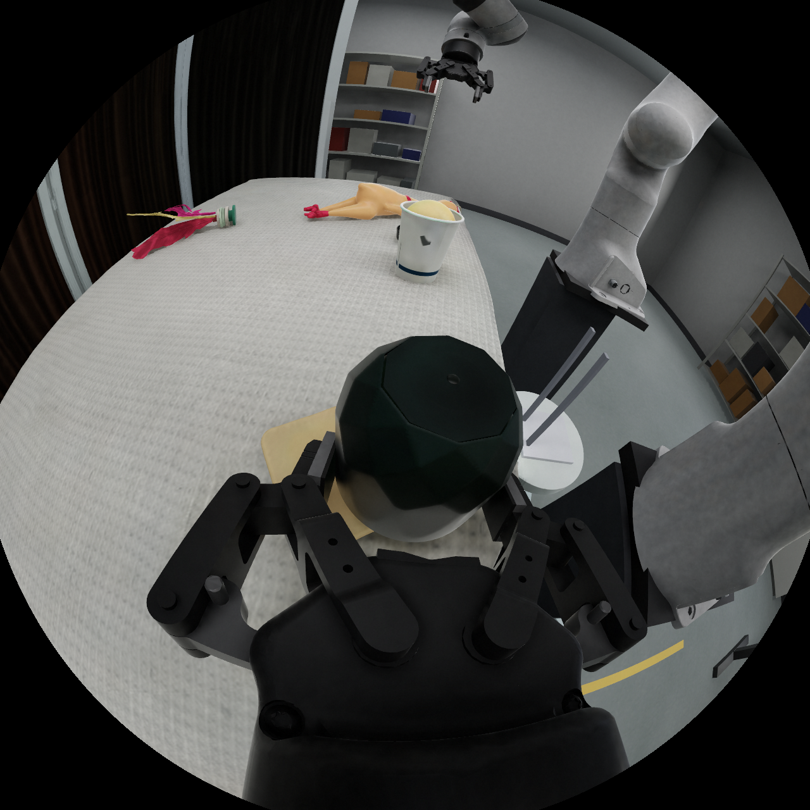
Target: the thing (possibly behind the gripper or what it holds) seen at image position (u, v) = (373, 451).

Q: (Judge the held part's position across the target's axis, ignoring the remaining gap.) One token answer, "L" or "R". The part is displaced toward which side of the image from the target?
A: R

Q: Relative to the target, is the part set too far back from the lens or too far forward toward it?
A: Too far forward toward the lens, 6.9 mm.

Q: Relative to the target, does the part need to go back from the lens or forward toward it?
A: Back from the lens, 6.9 mm.
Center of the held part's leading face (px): (411, 467)
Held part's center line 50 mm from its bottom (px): (438, 408)
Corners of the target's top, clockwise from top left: (255, 431), (426, 375), (490, 465), (300, 557)
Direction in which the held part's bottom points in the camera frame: [-0.18, 0.60, 0.78]
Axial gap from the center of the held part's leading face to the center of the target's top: 9.8 mm
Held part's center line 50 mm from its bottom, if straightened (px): (438, 410)
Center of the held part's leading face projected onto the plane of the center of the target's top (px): (407, 474)
